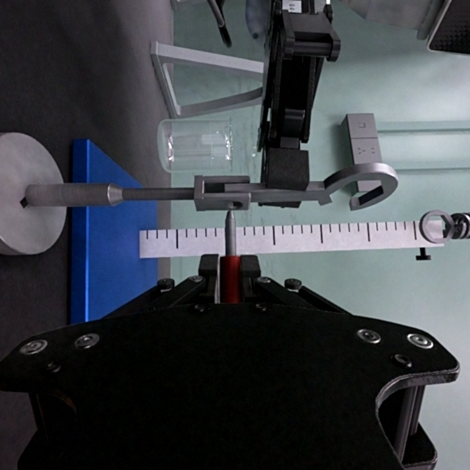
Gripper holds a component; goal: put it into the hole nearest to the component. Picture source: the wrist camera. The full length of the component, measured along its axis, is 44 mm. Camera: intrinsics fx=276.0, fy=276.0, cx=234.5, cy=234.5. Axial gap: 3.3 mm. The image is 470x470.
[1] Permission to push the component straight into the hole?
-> Not yet. Tilt the component's back end 10° to the near side, pivoting on its leading end. Move the component 2.5 mm right. Then push it straight in.
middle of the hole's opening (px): (235, 204)
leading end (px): (230, 211)
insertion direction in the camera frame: [-0.02, -0.91, 0.40]
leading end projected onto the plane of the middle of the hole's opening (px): (230, 204)
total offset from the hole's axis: 2.5 mm
